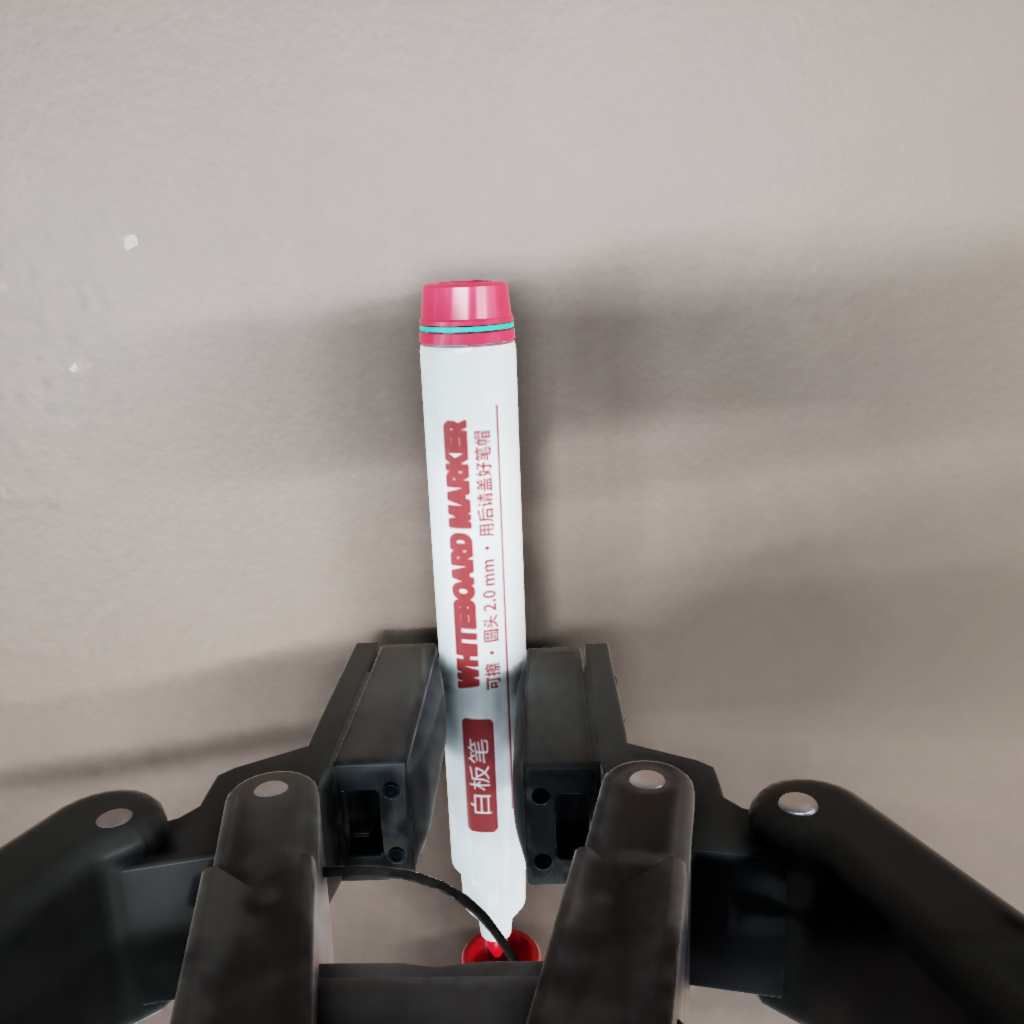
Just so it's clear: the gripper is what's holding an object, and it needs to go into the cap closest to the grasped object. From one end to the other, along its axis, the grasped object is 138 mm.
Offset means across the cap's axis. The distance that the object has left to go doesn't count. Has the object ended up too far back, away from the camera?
No
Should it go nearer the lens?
No
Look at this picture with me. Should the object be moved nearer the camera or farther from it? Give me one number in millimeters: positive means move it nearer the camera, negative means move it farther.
-2 mm
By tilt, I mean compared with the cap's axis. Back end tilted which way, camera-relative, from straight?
Toward the camera.
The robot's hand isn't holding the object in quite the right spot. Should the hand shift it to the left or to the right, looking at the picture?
It should shift it to the right.
